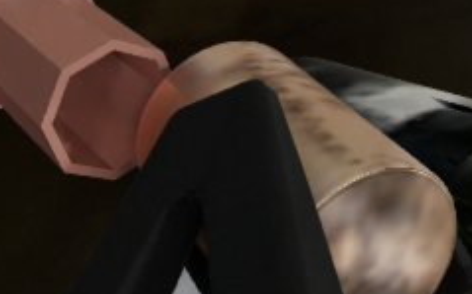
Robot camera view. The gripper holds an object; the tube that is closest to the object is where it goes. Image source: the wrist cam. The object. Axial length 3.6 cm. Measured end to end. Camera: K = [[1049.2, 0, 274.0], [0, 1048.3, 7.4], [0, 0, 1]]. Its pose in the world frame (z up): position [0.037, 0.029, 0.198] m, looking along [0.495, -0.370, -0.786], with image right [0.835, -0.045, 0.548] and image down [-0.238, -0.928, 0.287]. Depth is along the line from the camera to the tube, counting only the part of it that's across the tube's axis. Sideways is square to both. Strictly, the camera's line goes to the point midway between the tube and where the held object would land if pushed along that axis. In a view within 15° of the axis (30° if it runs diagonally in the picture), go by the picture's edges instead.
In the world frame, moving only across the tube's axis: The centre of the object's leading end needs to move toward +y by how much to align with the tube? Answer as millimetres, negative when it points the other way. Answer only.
+3.6

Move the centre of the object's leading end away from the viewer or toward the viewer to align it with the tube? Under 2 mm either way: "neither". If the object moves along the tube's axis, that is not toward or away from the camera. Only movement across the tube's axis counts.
toward

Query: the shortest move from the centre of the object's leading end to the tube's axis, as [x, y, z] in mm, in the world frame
[-12.7, 3.6, 0.0]

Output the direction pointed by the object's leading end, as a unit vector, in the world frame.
[0.06, 0.07, -1.00]

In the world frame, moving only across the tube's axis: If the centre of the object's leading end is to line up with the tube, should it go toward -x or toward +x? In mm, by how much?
-x, 12.7 mm

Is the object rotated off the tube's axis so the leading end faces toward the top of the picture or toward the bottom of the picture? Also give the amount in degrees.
up, 5 degrees

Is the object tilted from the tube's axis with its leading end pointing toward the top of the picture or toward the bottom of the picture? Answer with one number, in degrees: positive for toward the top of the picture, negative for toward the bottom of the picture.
+5

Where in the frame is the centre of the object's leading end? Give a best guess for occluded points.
(221, 125)

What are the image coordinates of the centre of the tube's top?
(114, 110)

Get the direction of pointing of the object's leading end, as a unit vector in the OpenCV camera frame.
[-0.50, -0.36, 0.79]

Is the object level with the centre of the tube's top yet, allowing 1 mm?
no

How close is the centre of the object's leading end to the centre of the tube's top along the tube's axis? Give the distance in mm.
6.7 mm

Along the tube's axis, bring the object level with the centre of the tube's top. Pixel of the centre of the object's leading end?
(197, 107)

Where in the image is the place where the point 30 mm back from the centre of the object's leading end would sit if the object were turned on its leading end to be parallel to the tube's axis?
(352, 222)

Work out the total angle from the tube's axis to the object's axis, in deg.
5 degrees
